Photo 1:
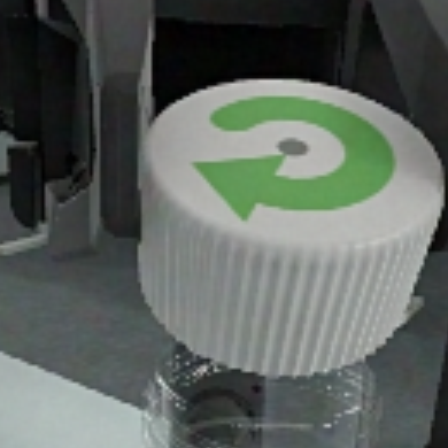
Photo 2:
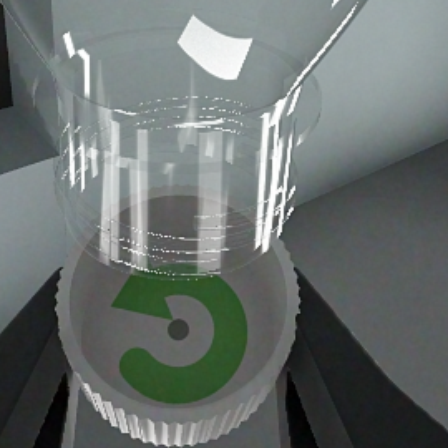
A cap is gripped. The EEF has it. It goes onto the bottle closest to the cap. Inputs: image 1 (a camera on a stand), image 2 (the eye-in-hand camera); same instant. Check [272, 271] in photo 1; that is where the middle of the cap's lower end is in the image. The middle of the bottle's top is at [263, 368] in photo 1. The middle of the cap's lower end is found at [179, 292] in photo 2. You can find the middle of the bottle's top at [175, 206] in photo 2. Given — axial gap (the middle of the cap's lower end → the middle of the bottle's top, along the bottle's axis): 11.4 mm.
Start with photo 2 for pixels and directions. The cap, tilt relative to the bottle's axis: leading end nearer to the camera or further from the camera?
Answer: nearer

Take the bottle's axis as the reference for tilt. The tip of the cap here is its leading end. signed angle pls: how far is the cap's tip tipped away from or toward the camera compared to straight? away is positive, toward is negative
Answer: -25°

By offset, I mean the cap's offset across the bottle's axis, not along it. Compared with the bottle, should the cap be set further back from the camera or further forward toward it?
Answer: Further back

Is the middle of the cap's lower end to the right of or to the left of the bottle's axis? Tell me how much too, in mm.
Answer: right, 0.7 mm
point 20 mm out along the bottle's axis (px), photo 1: [274, 205]
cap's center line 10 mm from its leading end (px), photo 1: [283, 203]
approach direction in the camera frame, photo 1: [-0.03, 0.93, 0.36]
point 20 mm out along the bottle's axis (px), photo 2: [172, 322]
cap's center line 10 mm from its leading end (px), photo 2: [178, 317]
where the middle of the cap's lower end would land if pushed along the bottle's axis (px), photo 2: [181, 222]
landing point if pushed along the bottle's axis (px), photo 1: [266, 357]

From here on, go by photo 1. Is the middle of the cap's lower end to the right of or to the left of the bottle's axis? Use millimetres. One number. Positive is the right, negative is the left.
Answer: +0.3
